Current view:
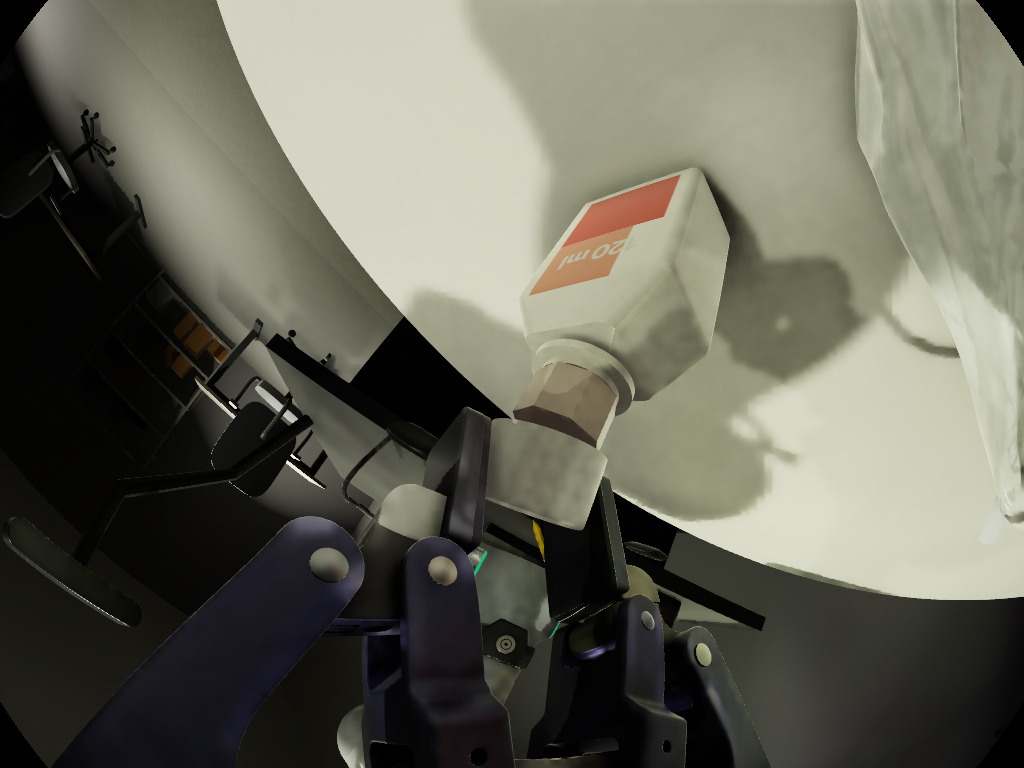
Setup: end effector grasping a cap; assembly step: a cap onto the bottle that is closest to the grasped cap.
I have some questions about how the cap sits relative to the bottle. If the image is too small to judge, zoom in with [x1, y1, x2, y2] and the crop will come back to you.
[440, 330, 660, 550]
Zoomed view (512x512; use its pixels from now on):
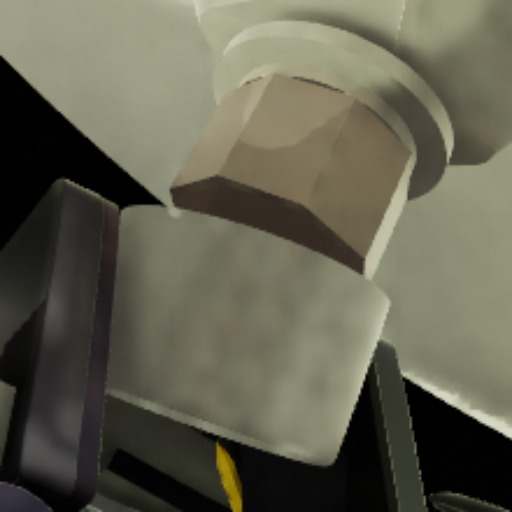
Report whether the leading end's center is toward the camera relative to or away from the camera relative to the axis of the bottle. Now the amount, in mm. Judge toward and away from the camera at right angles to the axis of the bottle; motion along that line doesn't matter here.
toward, 2.8 mm
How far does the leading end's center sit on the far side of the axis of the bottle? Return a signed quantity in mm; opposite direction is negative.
-2.8
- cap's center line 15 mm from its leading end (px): (205, 396)
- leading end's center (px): (253, 263)
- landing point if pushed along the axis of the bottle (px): (268, 234)
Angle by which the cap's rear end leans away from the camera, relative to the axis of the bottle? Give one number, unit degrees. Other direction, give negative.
12
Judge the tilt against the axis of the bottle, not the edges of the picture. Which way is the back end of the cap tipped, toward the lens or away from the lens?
Away from the lens
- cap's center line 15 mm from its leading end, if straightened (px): (190, 384)
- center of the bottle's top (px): (266, 246)
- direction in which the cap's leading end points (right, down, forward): [0.35, -0.89, 0.31]
